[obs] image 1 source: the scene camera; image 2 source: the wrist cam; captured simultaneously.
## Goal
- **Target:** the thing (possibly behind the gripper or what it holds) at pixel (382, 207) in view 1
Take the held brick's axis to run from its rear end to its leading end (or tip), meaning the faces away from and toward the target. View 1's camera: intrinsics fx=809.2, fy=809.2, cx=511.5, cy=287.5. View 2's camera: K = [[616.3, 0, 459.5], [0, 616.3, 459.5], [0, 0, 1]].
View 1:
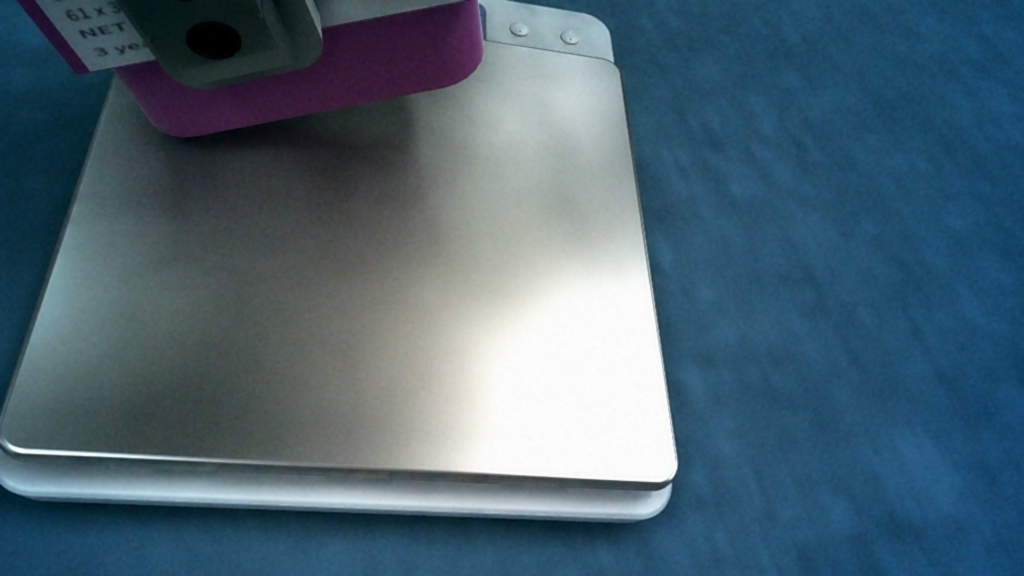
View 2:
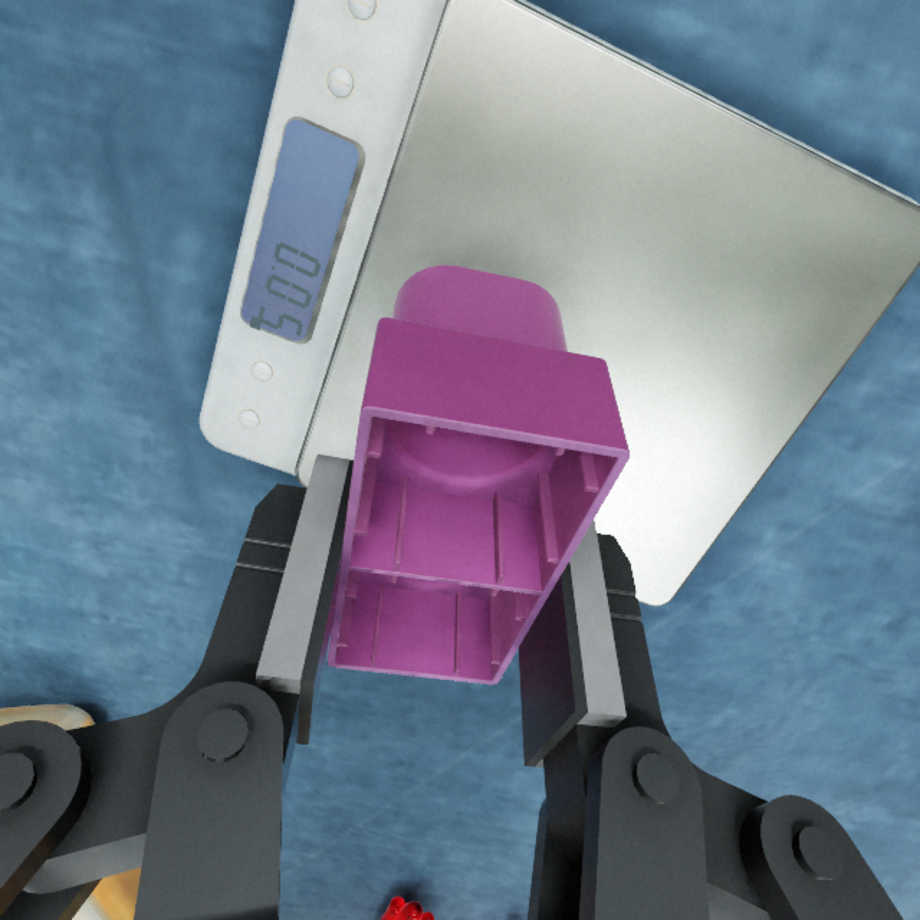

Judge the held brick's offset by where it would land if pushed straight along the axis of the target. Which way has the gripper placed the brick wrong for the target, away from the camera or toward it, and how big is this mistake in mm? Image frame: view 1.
Away from the camera, 24 mm.
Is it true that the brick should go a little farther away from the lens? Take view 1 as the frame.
No
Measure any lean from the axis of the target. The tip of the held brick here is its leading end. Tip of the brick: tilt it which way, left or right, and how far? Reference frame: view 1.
16° to the left
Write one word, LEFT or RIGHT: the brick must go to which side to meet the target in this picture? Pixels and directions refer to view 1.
RIGHT
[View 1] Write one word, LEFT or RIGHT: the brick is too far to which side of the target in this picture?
LEFT
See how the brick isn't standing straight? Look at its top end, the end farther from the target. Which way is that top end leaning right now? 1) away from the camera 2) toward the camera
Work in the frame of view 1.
2
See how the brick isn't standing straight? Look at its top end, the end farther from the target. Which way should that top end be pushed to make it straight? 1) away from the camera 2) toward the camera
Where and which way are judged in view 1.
1
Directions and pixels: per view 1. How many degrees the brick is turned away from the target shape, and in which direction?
10° counterclockwise
